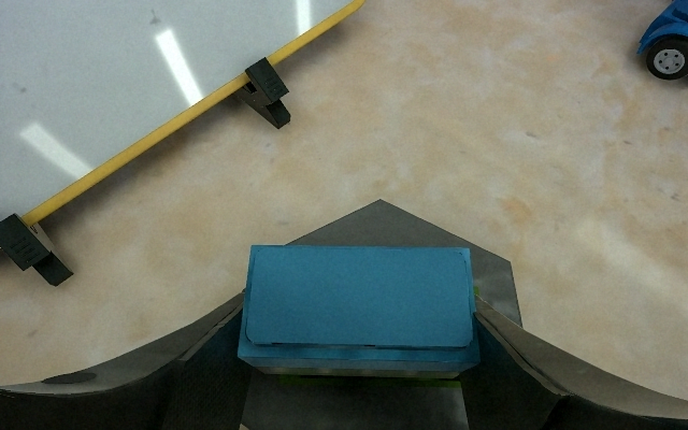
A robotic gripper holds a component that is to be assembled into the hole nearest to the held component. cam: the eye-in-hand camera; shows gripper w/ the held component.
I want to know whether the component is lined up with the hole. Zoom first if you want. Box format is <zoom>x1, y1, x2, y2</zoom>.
<zoom>140, 10, 560, 430</zoom>
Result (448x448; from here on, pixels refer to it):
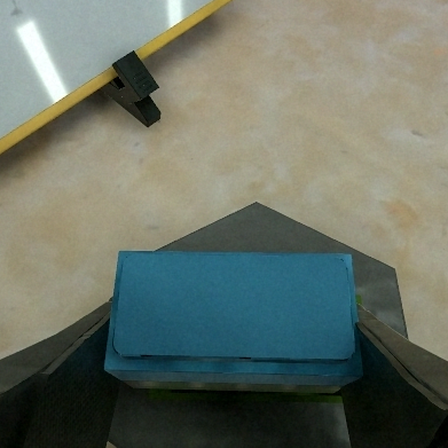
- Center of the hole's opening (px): (260, 344)
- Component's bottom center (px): (233, 340)
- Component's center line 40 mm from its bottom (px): (233, 307)
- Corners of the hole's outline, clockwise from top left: (169, 298), (349, 300), (362, 396), (161, 392)
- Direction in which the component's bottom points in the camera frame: [0.03, 0.44, 0.90]
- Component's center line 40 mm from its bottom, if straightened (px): (234, 293)

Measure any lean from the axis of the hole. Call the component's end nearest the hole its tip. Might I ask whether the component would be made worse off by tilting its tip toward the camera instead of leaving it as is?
No
